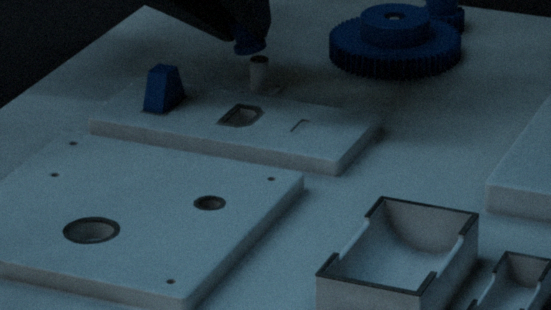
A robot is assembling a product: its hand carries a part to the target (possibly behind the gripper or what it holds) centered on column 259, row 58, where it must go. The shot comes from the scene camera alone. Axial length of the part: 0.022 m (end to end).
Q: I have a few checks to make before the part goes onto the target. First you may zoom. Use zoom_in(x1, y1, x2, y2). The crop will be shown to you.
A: zoom_in(210, 0, 310, 100)
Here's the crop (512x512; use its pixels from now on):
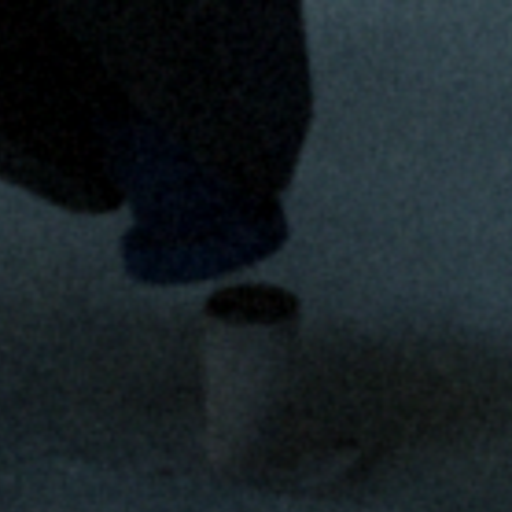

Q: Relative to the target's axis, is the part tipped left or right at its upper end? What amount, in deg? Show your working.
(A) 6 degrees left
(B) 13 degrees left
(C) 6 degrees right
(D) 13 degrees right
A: Lower end at (209, 257)
10 mm back along its center line: (181, 150)
If it were straight, that would be at (206, 151)
The difference has a component of 25.2 px left
At about 11.43 px/mm, that's 25.2 / 11.43 = 2.2 mm
Its upper end leans asin(2.2 / 10) = 13° that way, so its lower end points right
Answer: B

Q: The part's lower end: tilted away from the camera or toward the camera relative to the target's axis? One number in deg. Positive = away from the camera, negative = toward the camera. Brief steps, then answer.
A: If it were straight, the part would be seen about 68° from end-on
It's seen about 75° from end-on
Its upper end leans 75 - 68 = 7° away from the camera, so its lower end points toward the camera
Answer: -7

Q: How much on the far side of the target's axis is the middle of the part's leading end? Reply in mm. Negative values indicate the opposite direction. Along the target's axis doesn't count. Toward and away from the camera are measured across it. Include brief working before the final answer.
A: Lower end at (209, 257), target at (251, 301)
Gap along the axis ≈ 3.7 mm
Pushed straight on, it lands at (210, 296)
Its miss has a component of 6.0 px away from the camera
Scale that way ≈ 4.32 px/mm
Offset = 6.0 / 4.32 = 1.4 mm
Answer: 1.4

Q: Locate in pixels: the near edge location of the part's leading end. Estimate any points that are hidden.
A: (207, 280)

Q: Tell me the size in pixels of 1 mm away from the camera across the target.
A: 4.3

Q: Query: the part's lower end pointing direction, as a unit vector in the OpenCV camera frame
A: [0.24, 0.92, 0.32]

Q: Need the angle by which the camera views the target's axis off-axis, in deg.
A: 68 degrees

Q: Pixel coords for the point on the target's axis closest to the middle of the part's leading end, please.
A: (250, 262)
